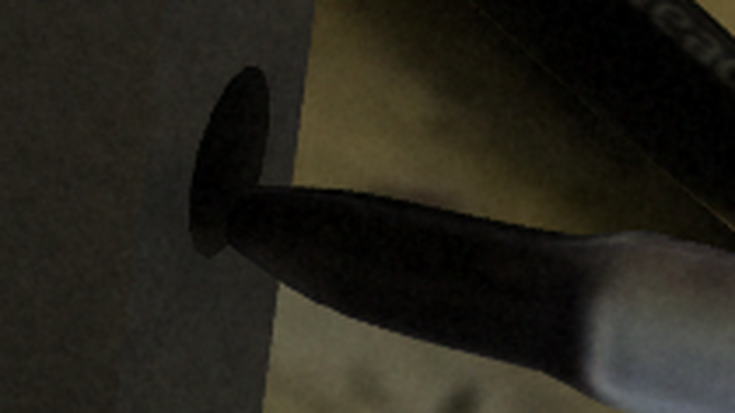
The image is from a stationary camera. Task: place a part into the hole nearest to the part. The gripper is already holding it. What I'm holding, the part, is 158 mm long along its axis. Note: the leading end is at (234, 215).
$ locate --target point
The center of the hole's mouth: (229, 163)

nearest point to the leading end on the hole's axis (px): (256, 170)
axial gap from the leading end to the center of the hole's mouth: 1.7 mm

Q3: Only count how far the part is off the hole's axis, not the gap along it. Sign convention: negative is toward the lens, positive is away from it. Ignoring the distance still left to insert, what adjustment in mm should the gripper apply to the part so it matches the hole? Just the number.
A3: 1.6

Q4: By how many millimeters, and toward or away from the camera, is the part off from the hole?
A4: 1.6 mm toward the camera.
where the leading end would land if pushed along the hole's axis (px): (207, 208)
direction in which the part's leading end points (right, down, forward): [-0.92, -0.26, 0.30]
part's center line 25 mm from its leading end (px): (647, 329)
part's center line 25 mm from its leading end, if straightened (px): (649, 329)
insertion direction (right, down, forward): [-0.92, -0.26, 0.29]
